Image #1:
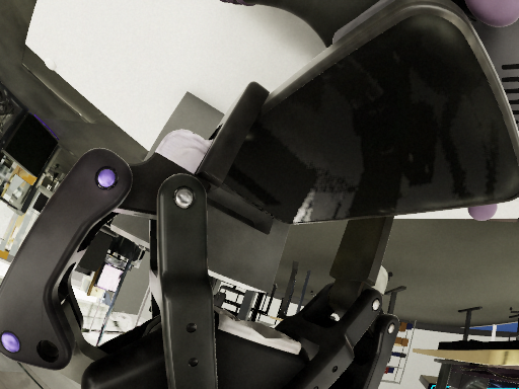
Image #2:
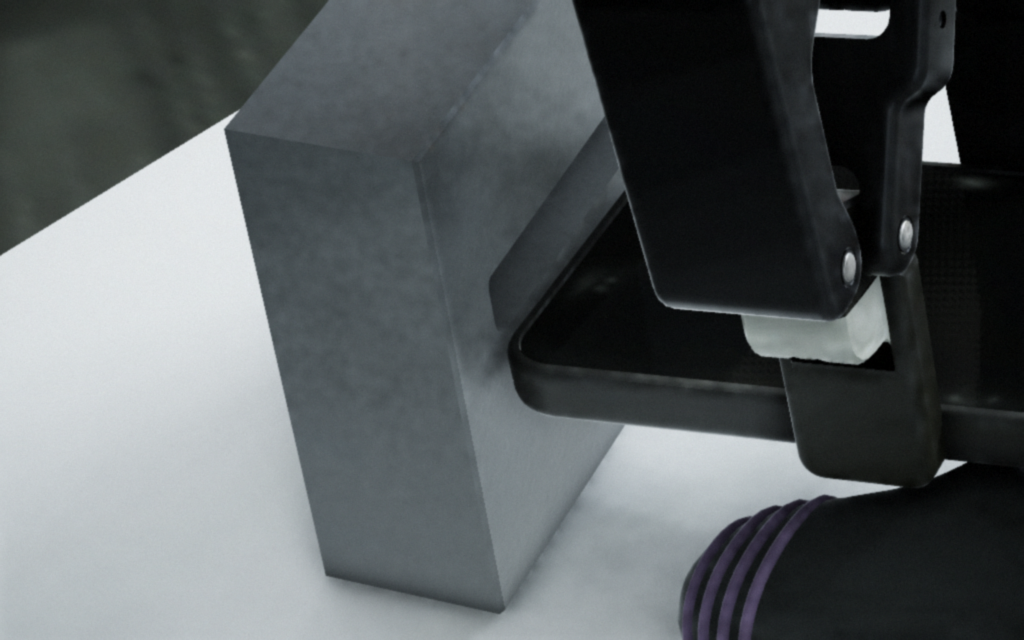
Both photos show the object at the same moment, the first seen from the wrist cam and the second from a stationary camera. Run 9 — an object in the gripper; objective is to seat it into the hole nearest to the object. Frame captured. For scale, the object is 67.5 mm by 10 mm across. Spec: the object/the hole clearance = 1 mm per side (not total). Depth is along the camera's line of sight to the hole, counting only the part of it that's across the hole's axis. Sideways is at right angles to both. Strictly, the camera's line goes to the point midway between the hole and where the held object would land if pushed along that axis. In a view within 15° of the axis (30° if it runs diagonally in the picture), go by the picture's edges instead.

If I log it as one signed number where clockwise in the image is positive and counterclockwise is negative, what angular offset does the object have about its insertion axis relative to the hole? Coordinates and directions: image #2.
4°
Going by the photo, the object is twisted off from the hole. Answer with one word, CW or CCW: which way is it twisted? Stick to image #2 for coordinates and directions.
CW
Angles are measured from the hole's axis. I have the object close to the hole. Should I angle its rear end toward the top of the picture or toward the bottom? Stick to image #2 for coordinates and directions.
Bottom
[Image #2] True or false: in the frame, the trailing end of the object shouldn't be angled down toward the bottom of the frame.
False
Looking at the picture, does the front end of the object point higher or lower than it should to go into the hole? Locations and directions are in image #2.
lower
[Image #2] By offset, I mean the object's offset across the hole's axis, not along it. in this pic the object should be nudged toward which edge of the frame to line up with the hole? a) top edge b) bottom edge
a
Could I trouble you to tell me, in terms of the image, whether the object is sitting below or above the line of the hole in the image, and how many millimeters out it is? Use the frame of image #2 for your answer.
Below, 14.8 mm
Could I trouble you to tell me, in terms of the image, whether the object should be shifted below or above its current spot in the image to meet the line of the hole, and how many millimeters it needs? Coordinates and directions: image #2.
Above, 14.8 mm
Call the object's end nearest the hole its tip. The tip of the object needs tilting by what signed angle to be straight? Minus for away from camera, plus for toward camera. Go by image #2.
+3°
